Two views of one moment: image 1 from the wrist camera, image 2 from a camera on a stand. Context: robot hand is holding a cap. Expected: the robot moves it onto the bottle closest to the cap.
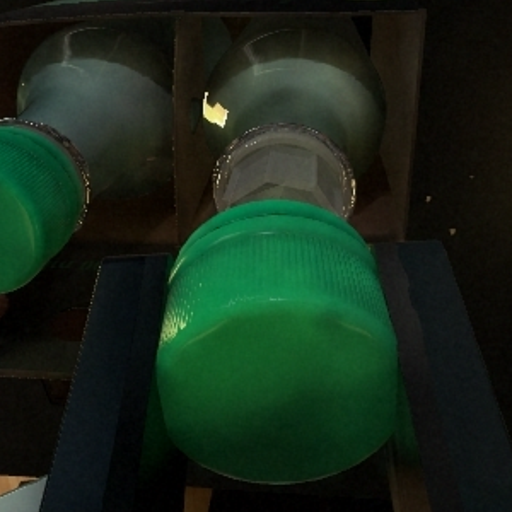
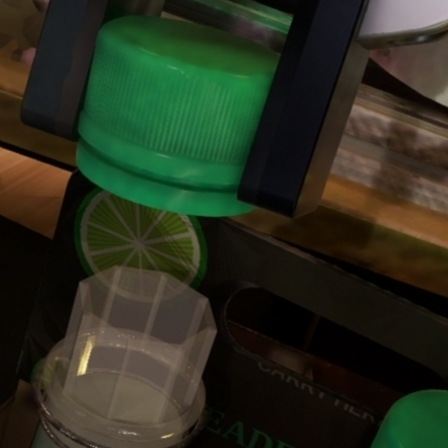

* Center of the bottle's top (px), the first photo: [278, 234]
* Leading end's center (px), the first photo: [274, 288]
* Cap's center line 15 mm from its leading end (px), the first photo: [279, 380]
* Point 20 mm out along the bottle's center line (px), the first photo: [269, 304]
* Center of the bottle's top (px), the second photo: [148, 306]
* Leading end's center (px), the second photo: [170, 177]
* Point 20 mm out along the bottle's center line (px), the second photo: [184, 188]
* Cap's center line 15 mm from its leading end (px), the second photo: [195, 67]
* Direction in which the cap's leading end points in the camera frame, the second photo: [-0.25, 0.89, 0.38]
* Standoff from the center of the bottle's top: 22.9 mm
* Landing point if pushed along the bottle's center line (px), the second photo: [130, 316]
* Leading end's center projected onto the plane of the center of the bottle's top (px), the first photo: [283, 210]
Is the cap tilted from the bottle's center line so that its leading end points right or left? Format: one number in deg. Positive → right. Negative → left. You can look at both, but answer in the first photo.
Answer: -6
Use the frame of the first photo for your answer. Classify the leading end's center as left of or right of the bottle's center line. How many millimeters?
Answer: Right, 0.4 mm
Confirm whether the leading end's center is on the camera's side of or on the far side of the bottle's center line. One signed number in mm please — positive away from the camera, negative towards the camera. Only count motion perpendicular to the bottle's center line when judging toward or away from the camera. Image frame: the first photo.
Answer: -4.3
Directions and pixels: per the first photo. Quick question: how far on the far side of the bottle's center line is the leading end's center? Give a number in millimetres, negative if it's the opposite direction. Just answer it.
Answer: -4.3
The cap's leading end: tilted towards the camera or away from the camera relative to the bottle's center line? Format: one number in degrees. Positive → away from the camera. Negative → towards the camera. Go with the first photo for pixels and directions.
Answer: -4
